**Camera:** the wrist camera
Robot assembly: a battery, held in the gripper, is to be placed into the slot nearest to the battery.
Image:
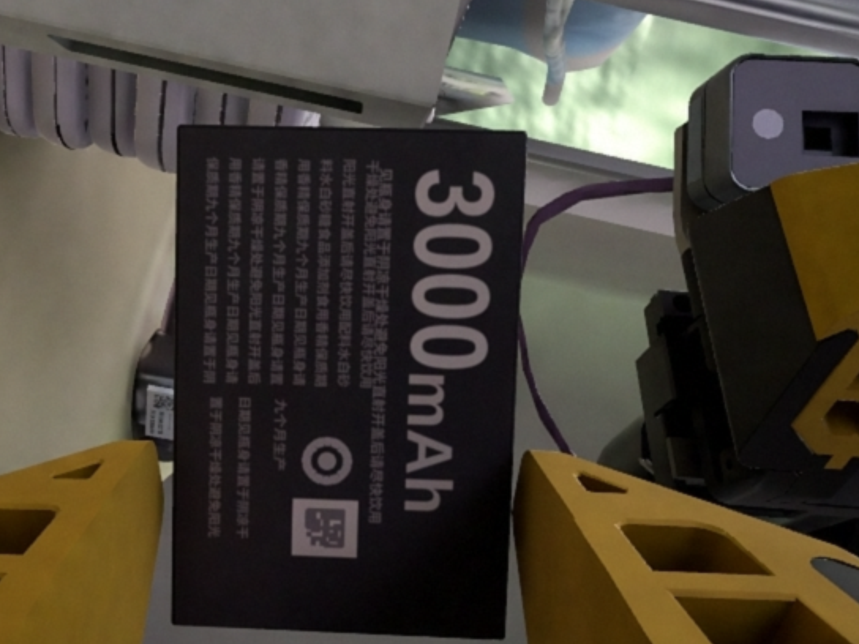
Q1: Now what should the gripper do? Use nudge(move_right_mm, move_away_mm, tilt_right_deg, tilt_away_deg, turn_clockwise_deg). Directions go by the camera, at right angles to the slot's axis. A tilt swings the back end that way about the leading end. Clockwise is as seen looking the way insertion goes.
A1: nudge(-22.1, 16.2, -11, 2, -1)

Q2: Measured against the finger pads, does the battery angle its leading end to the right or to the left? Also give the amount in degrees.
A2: 0°

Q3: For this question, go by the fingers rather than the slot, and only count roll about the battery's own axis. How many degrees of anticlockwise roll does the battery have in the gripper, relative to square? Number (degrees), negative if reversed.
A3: 0
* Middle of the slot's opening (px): (208, 75)
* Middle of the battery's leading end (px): (350, 129)
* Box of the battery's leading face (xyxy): [175, 122, 529, 137]
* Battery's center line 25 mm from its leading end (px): (345, 308)
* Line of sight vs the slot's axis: 78°
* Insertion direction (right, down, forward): [0.22, -0.97, -0.08]
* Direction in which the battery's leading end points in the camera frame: [0.03, -1.00, -0.06]
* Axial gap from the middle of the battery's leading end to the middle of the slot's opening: 5.8 mm
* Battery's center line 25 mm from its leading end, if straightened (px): (311, 304)
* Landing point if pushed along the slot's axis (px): (359, 88)
